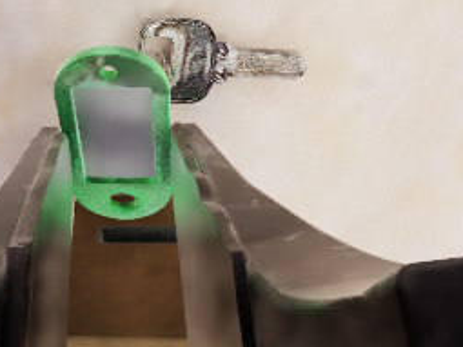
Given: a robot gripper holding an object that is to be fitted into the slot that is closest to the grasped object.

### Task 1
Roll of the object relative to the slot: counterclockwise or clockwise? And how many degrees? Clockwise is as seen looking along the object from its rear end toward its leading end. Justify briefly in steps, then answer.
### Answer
Across its leading end, its midline runs from (101, 214) to (147, 215)
Matched to the slot, that would run from (101, 215) to (147, 215)
So it's rolled about 1° clockwise
Final answer: Clockwise, 1°
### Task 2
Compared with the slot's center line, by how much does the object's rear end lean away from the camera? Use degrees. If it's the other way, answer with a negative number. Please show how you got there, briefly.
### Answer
If it were straight, the object would be seen about 33° from end-on
It's seen about 37° from end-on
Its rear end leans 37 - 33 = 4° away from the camera, so its leading end points toward the camera
Final answer: 4
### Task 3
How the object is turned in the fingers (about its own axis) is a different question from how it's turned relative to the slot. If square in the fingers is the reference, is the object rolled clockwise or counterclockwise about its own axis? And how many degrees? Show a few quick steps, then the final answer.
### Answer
Across its leading end, its midline runs from (101, 214) to (147, 215)
Square in the fingers, that would run from (101, 217) to (147, 213)
So it's rolled about 7° clockwise
Final answer: Clockwise, 7°
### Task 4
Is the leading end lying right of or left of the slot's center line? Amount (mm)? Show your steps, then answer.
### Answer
Leading end at (124, 215), slot at (149, 234)
Gap along the axis ≈ 16.1 mm
Pushed straight in, it lands at (128, 250)
Its miss has a component of 22.0 px left
Scale that way ≈ 4.06 px/mm
Offset = 22.0 / 4.06 = 5.4 mm
Final answer: Left, 5.4 mm
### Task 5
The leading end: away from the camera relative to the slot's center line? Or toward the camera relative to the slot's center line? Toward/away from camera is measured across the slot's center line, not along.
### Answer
Toward
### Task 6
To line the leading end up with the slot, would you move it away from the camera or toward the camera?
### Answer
Away
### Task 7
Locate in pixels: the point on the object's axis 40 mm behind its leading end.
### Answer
(110, 86)
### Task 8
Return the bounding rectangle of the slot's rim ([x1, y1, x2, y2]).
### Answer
[100, 226, 197, 242]
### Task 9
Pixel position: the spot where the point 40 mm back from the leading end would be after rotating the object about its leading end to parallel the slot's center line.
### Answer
(110, 97)
